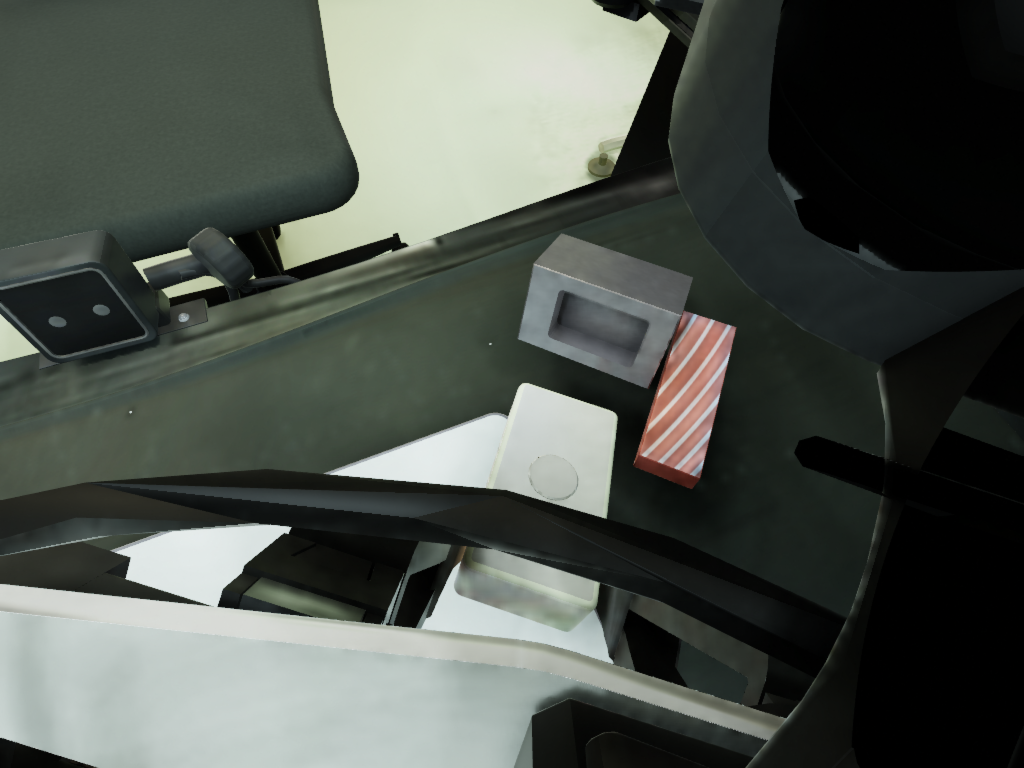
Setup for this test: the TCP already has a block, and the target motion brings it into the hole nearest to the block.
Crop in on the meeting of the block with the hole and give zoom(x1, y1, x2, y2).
zoom(350, 120, 830, 600)
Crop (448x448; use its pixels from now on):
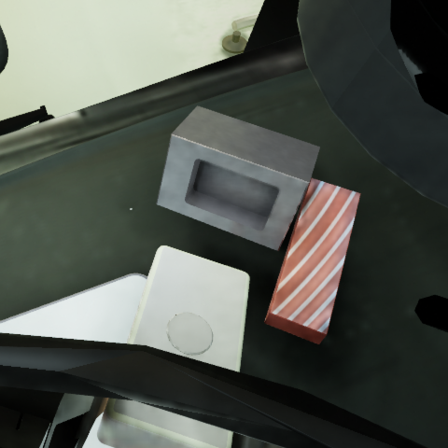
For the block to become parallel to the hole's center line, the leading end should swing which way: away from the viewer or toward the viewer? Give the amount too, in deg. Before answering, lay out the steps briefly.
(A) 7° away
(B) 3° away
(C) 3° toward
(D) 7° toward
If it were straight, the block would be seen about 42° from end-on
It's seen about 49° from end-on
Its rear end leans 49 - 42 = 7° away from the viewer, so its leading end points toward the viewer
Answer: A
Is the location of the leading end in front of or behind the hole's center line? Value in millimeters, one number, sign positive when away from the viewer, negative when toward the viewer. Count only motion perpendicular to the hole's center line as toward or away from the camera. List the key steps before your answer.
Leading end at (198, 274), hole at (229, 195)
Gap along the axis ≈ 37.4 mm
Pushed straight in, it lands at (223, 225)
Its miss has a component of 29.7 px away from the viewer
Scale that way ≈ 1.89 px/mm
Offset = 29.7 / 1.89 = 15.7 mm
Answer: 15.7
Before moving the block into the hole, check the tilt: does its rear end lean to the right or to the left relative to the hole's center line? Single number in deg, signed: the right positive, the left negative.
10
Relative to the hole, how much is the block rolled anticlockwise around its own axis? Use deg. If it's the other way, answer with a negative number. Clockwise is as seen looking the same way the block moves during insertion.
-5
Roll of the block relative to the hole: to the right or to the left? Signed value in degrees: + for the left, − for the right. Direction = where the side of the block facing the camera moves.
-5
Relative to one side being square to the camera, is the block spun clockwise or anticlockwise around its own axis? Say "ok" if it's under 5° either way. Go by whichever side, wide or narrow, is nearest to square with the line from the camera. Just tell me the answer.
Clockwise
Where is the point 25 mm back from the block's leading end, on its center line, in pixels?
(185, 324)
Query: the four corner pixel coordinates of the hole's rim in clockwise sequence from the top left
(195, 157), (280, 188), (262, 232), (183, 202)
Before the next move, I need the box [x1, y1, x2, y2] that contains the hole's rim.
[183, 157, 280, 232]
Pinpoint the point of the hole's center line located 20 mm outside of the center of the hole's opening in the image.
(217, 218)
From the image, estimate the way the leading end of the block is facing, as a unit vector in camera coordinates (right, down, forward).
[0.24, -0.69, 0.68]
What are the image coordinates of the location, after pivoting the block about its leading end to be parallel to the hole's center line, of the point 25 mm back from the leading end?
(176, 315)
